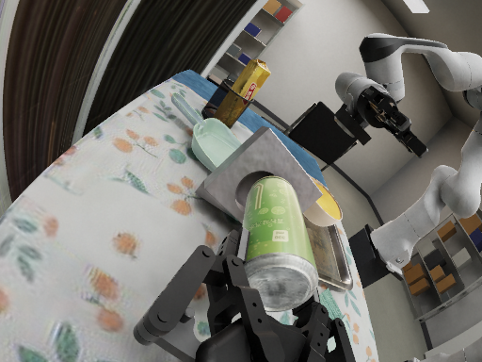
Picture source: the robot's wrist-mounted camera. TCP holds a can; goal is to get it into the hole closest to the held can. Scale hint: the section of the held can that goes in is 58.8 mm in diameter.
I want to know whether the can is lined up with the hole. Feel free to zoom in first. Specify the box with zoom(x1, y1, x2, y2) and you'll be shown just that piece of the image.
zoom(210, 140, 410, 340)
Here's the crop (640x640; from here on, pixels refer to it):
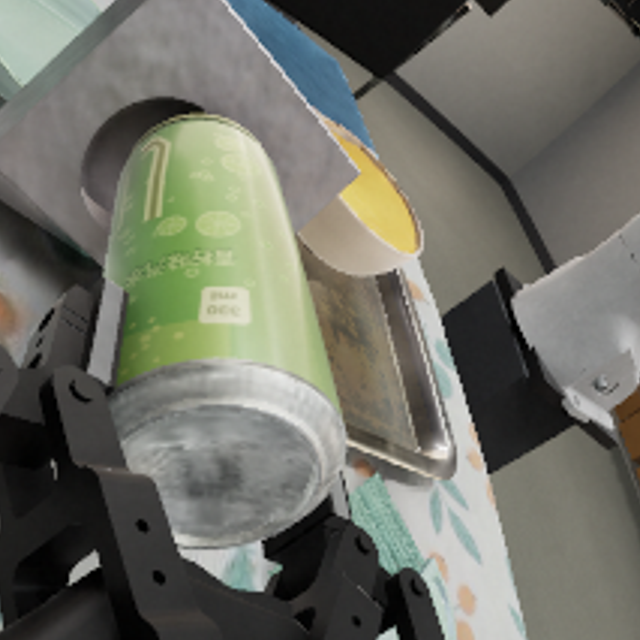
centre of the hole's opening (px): [158, 174]
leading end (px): [197, 184]
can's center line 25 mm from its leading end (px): [199, 215]
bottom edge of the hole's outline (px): [156, 245]
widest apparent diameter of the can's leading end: 148 px
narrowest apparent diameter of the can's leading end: 134 px
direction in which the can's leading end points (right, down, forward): [0.10, -0.36, 0.93]

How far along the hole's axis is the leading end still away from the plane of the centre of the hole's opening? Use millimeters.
Hard to tell at this size: probably 2 to 31 mm. A closer look would settle it.
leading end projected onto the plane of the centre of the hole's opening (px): [190, 175]

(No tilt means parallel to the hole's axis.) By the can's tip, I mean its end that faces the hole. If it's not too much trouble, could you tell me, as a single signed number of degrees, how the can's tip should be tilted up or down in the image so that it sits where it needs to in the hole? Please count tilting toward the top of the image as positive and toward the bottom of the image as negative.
-3°

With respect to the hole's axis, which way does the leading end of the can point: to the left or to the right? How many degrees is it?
right, 14 degrees

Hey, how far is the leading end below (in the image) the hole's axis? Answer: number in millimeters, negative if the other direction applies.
1
